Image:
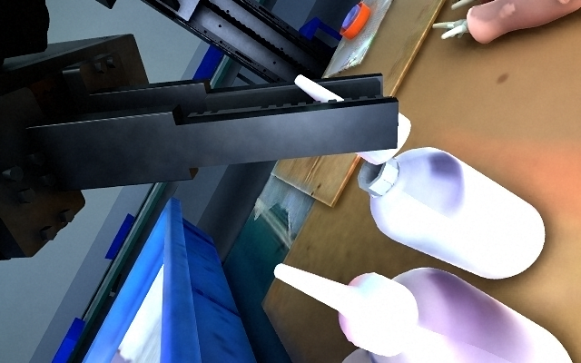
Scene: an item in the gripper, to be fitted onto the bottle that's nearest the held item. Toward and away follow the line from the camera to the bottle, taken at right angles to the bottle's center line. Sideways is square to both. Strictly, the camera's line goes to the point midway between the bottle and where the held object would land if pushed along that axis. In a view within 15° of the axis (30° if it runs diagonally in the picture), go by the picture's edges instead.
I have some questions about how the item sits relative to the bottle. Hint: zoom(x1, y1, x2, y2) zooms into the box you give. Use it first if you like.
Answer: zoom(230, 30, 420, 220)
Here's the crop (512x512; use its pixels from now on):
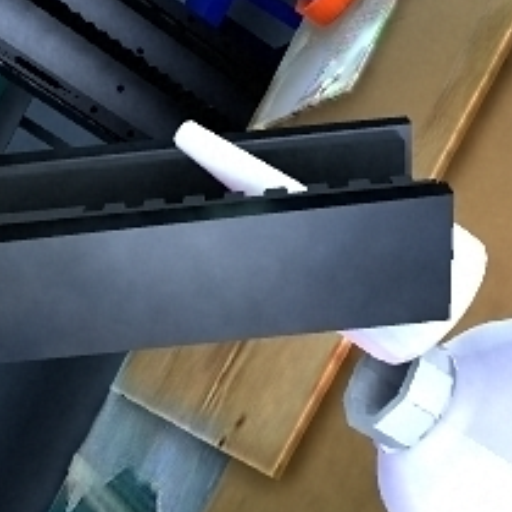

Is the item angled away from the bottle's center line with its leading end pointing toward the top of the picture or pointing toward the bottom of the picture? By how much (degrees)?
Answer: 1° down

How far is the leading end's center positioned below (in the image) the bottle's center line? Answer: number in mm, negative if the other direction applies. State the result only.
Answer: -10.2

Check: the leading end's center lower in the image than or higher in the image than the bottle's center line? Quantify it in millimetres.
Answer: 10.2 mm higher

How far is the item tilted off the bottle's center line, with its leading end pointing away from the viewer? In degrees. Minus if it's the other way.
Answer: 0

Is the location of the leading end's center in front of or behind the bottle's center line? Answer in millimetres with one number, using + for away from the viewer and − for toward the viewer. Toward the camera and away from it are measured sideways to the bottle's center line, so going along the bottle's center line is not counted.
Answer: -0.9

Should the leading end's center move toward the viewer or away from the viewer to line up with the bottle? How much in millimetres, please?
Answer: 0.9 mm away
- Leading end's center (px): [433, 303]
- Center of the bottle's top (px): [379, 378]
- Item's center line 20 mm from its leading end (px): [296, 208]
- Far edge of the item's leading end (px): [400, 286]
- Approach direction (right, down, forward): [0.82, 0.44, 0.36]
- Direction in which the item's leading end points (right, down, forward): [0.82, 0.46, 0.35]
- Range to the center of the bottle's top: 11.2 cm

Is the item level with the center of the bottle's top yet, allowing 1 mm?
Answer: Yes
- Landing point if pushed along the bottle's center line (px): [434, 304]
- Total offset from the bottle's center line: 10.2 mm
